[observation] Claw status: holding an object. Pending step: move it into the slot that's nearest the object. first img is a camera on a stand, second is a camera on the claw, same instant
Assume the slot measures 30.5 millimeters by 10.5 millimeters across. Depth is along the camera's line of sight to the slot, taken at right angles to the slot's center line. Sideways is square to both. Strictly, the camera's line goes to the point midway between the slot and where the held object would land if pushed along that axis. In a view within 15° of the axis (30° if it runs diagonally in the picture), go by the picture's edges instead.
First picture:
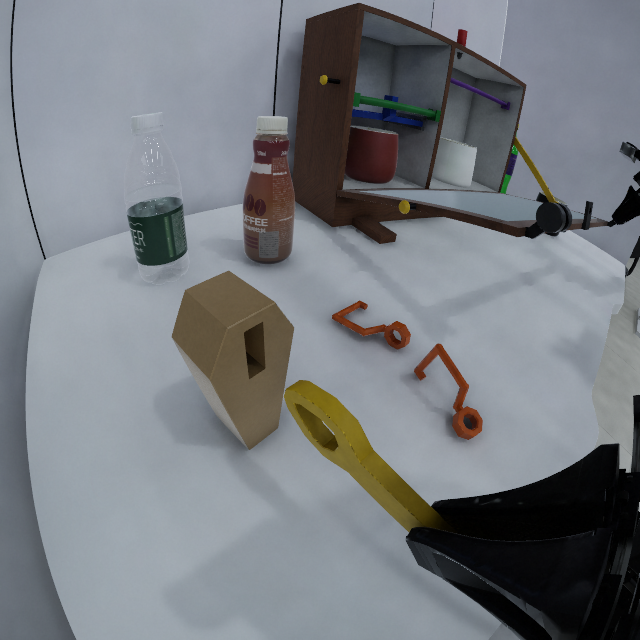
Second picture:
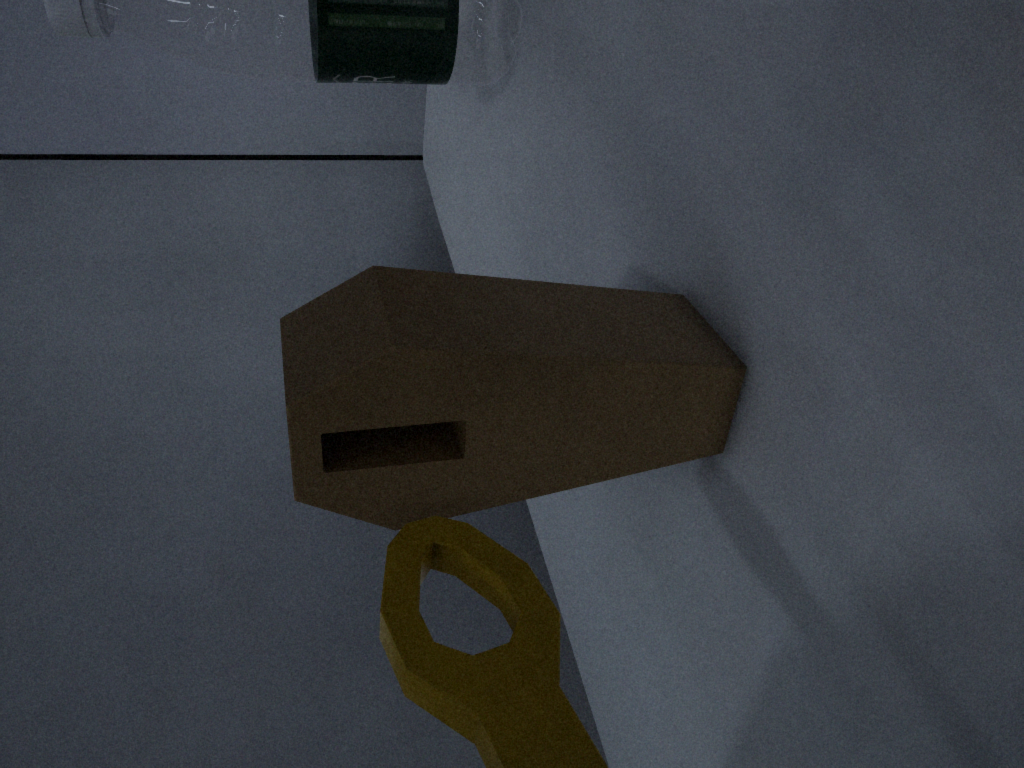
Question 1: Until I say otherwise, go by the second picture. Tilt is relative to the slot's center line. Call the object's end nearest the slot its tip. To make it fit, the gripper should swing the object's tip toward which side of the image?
Right
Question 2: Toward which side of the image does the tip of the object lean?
Left
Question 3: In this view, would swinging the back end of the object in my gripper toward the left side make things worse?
No
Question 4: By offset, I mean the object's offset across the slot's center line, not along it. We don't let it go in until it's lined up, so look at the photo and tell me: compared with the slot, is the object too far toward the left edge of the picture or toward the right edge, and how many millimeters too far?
Toward the right edge, 0.7 mm
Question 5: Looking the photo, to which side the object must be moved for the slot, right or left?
Left
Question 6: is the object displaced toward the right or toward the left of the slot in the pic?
toward the right
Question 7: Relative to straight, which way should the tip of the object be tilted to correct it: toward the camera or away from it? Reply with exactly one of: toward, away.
away
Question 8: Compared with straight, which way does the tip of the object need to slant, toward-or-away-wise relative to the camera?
Away from the camera
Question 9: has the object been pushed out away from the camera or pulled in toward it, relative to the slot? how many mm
pushed out away from the camera, 1.7 mm
